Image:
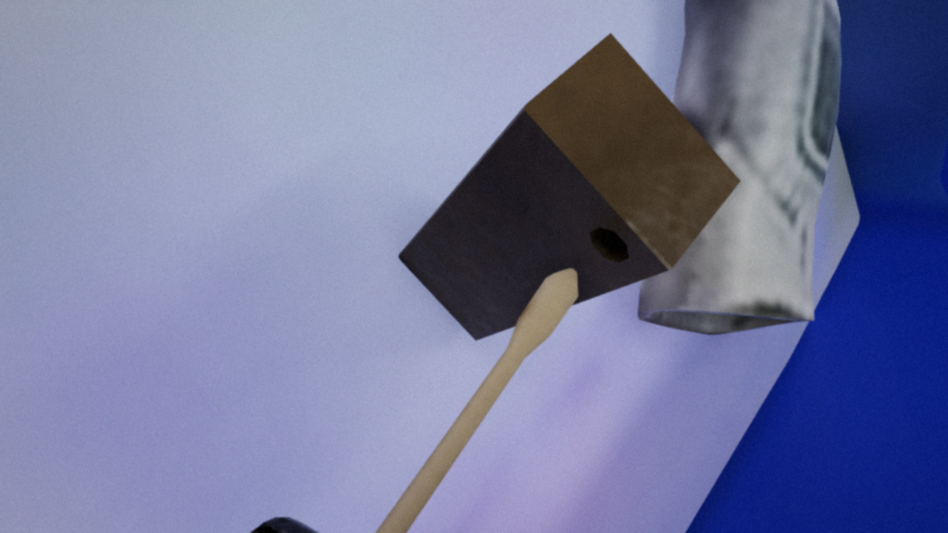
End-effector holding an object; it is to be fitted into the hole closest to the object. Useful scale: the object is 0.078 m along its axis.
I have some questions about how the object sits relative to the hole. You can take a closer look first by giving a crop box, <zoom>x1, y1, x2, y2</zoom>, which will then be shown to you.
<zoom>410, 190, 670, 450</zoom>
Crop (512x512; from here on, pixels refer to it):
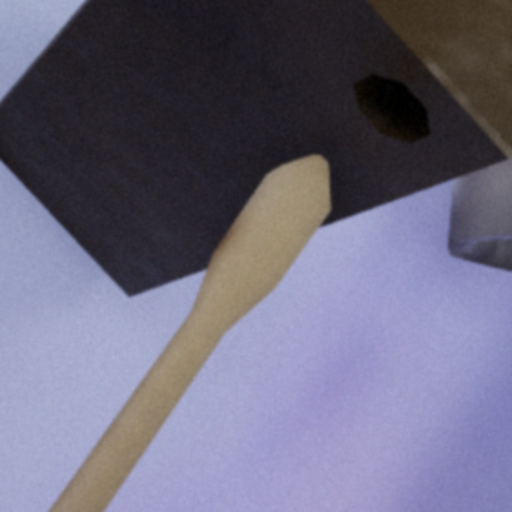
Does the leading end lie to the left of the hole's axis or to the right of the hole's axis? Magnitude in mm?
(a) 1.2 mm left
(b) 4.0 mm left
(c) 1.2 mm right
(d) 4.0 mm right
a
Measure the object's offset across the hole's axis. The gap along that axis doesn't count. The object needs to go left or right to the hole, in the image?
Right
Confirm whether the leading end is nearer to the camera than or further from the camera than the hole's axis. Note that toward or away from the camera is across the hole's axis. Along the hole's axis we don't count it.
further
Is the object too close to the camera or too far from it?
Too far
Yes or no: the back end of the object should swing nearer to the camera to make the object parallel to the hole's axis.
no
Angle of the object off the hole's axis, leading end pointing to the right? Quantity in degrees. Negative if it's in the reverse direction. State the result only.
-6
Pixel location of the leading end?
(318, 163)
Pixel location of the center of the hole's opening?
(391, 109)
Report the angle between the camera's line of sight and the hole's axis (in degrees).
54°
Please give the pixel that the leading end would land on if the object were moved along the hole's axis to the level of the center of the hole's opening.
(345, 133)
